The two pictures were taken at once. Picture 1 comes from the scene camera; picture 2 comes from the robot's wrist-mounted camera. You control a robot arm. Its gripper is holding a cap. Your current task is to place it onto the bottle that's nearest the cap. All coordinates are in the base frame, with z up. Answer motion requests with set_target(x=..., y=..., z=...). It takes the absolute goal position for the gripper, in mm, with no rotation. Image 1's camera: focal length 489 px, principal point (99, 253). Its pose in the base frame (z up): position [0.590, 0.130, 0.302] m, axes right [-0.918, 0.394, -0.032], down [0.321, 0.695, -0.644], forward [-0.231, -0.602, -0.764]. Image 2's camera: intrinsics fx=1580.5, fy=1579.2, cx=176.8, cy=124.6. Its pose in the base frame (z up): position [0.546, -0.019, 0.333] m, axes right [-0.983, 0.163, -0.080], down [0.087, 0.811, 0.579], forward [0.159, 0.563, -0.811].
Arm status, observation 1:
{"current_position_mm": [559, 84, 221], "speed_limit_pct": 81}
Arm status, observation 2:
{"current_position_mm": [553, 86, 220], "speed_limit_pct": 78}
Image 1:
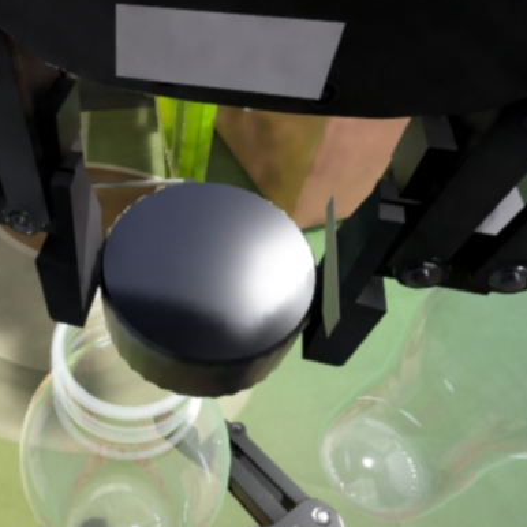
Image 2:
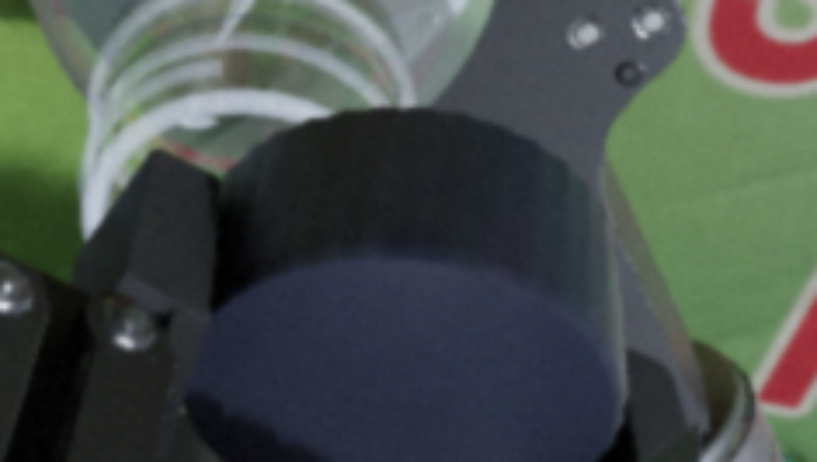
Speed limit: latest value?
78%

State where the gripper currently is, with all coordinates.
[553, 86, 220]

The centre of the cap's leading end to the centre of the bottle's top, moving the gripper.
set_target(x=569, y=85, z=215)
